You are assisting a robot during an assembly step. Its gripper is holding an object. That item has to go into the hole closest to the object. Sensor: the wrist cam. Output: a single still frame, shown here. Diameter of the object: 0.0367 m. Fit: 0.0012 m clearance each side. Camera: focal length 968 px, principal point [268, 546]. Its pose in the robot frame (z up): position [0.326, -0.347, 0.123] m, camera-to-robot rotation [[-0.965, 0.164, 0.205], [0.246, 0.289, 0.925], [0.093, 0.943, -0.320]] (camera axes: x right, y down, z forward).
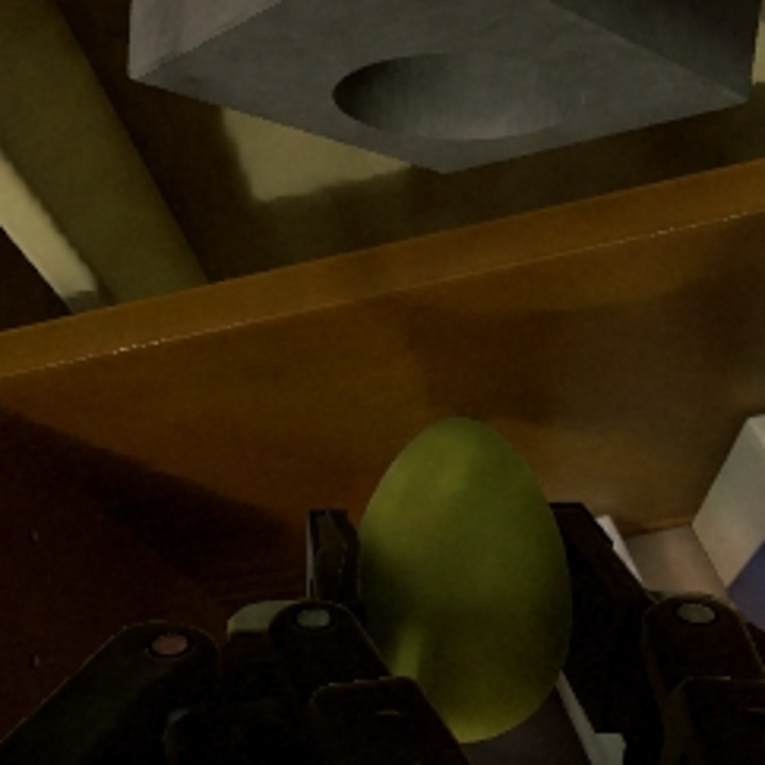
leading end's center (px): [459, 420]
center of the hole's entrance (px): [455, 101]
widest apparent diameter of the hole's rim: 252 px
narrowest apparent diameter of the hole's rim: 86 px
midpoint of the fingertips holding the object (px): [440, 559]
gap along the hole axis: 49.6 mm
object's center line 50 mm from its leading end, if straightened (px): [432, 704]
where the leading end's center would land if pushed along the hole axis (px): [489, 117]

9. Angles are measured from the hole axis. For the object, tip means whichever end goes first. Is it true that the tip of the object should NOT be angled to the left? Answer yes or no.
yes

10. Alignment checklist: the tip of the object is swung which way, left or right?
left

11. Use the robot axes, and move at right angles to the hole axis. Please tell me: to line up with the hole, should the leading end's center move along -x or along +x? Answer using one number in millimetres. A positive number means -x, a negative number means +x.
-5.2

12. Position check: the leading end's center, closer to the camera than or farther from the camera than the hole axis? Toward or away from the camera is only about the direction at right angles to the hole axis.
farther

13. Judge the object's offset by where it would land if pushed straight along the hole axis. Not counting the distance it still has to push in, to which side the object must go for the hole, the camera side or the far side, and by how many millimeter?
To the camera side, 7.3 mm.

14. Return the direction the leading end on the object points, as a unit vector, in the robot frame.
[-0.18, -0.07, -0.98]

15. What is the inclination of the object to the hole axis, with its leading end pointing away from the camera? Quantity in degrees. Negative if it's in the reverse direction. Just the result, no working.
19

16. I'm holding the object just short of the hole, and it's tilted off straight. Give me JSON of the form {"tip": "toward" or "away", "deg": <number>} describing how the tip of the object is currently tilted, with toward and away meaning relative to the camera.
{"tip": "away", "deg": 19}

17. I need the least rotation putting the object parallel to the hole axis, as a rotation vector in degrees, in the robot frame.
[-18, 6, 3]
